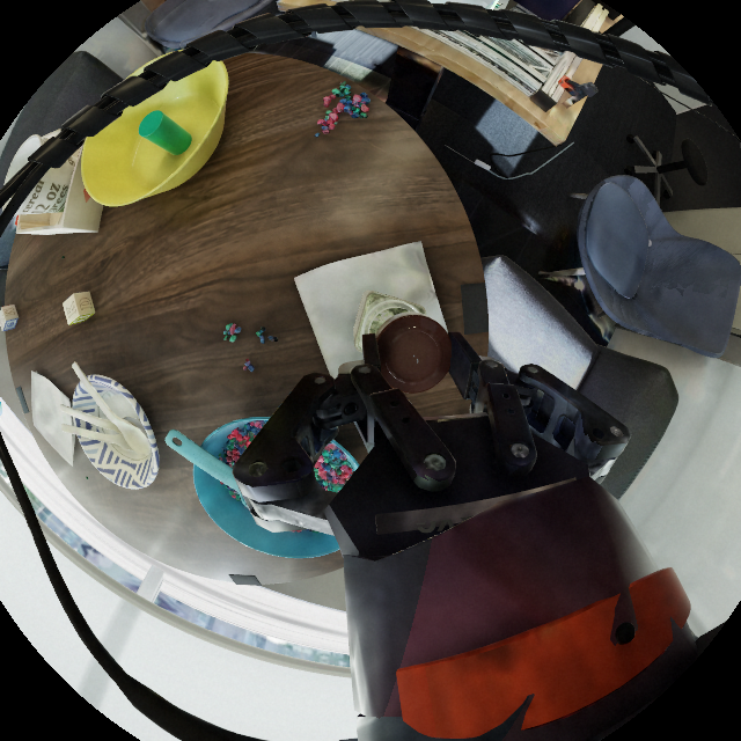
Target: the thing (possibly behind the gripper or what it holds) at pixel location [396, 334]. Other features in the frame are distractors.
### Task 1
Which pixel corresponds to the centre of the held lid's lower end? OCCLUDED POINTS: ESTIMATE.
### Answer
[410, 350]

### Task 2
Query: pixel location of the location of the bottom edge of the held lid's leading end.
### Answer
[408, 386]

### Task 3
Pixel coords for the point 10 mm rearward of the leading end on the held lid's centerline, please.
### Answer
[413, 354]

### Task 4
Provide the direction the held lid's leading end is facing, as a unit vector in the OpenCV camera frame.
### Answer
[-0.03, -0.31, 0.95]

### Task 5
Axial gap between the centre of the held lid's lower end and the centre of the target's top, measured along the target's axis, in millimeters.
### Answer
Can't tell exactly when looking along the axis: probably 0 to 18 mm. A look from the side would help.

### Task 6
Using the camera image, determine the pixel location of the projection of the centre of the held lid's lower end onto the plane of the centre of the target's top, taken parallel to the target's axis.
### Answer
[408, 348]

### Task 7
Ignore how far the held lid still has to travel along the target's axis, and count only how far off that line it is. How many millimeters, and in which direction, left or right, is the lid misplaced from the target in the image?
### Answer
8 mm, right

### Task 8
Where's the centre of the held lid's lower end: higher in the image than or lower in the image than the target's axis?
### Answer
Lower

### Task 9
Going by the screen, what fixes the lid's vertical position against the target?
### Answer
Bring it higher

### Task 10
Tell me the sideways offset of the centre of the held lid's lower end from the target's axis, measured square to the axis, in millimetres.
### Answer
11
